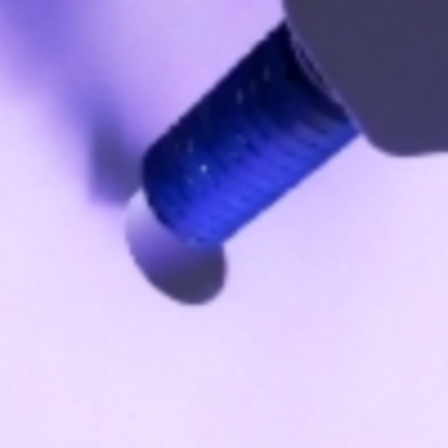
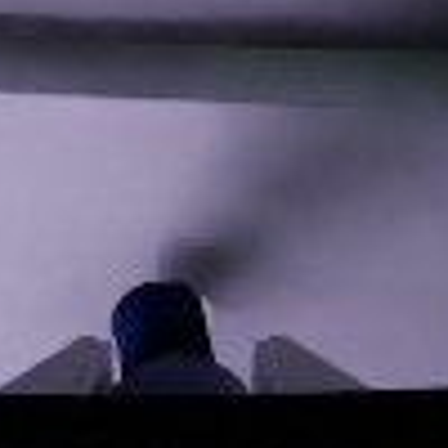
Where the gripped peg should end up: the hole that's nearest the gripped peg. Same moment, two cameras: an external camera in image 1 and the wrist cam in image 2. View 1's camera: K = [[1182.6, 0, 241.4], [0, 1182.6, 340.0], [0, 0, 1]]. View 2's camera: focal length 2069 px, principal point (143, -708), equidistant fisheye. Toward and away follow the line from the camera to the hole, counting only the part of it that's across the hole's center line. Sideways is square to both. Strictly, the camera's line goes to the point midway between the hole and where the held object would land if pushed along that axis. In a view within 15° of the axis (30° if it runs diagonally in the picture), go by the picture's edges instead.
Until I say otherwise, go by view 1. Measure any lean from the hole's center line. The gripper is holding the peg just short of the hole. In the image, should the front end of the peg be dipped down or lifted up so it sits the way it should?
up
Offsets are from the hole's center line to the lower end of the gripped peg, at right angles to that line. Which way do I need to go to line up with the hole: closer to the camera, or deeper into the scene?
Deeper into the scene.
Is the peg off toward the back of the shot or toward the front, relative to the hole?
Toward the front
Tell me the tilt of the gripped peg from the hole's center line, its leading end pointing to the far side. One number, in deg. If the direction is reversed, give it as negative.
2.8
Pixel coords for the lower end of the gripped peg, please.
(187, 195)
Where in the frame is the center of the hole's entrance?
(177, 244)
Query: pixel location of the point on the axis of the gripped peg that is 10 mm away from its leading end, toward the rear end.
(281, 113)
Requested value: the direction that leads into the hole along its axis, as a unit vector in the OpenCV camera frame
[-0.65, 0.38, 0.65]
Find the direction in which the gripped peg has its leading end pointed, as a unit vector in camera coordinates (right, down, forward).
[-0.59, 0.40, 0.69]
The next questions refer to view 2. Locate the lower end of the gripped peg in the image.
(159, 320)
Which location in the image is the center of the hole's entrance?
(161, 323)
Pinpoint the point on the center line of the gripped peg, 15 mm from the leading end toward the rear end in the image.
(172, 394)
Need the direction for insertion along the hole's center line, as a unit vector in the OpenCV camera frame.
[-0.07, -0.01, 1.00]
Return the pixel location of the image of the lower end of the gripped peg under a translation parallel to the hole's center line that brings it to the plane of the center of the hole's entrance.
(154, 293)
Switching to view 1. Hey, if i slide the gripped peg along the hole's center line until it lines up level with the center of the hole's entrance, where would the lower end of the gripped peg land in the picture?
(140, 230)
